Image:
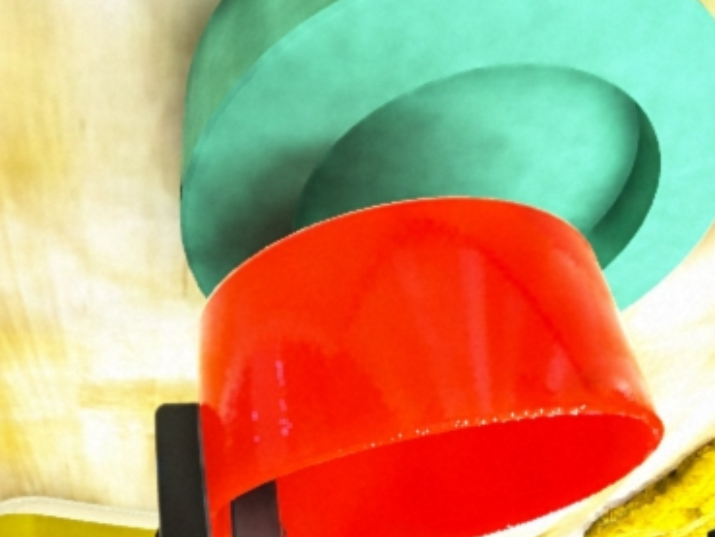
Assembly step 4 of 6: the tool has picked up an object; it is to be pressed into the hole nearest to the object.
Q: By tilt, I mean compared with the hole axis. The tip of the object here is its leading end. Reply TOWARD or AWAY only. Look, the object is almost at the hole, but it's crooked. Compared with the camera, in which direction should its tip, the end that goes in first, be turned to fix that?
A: AWAY
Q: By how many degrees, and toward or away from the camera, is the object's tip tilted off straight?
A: 6.7 degrees, toward the camera.
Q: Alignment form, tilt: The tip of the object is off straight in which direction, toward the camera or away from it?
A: The tip is off straight by 6.7° toward the camera.
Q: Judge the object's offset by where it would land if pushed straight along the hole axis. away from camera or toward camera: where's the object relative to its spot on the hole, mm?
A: toward camera, 7 mm
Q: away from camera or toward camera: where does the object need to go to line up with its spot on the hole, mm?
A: away from camera, 7 mm
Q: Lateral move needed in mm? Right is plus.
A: 20 mm
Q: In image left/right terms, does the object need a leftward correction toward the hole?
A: No
